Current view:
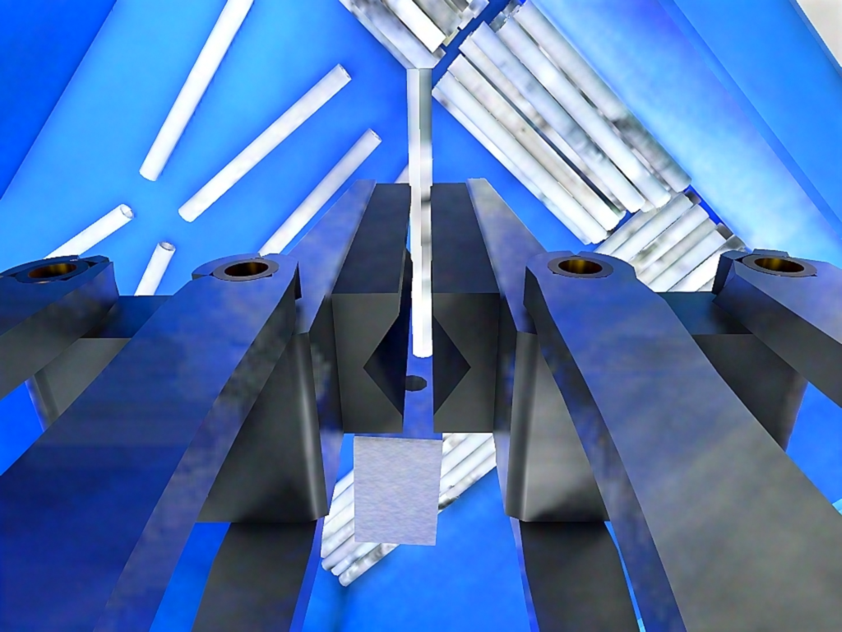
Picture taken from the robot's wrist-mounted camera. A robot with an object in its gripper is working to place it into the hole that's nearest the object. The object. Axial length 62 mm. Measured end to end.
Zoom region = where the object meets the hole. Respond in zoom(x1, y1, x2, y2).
zoom(300, 210, 480, 390)
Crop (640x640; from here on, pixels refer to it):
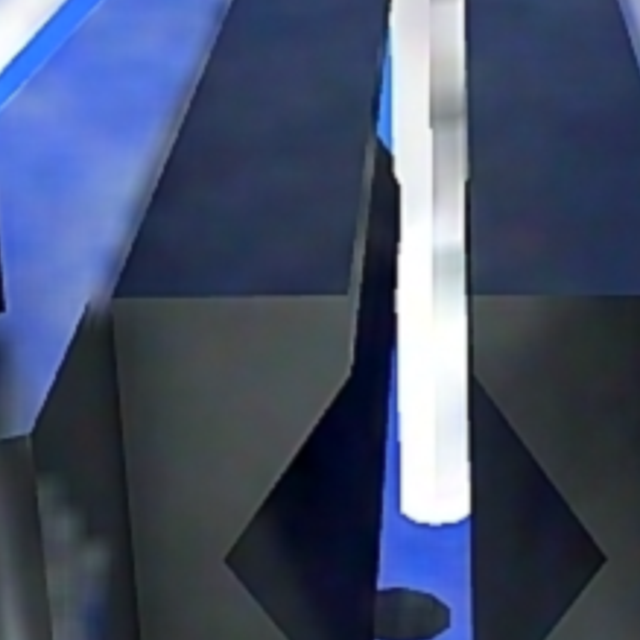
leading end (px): x=437, y=506
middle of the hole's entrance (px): x=398, y=615
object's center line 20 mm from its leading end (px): x=432, y=227
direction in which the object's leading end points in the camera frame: [0.02, 0.90, 0.43]
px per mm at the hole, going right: 14.7
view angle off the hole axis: 57°
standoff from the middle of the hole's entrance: 7.3 mm
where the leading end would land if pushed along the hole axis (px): x=432, y=597
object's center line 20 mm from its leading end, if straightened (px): x=451, y=229
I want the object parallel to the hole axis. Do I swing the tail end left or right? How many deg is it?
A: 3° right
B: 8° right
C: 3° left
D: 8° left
A
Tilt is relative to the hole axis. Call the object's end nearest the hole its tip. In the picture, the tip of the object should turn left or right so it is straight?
left
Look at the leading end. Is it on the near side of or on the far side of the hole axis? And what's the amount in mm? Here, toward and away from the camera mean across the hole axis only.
2.4 mm to the far side
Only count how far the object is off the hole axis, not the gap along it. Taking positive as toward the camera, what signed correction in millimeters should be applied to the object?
+2.4 mm
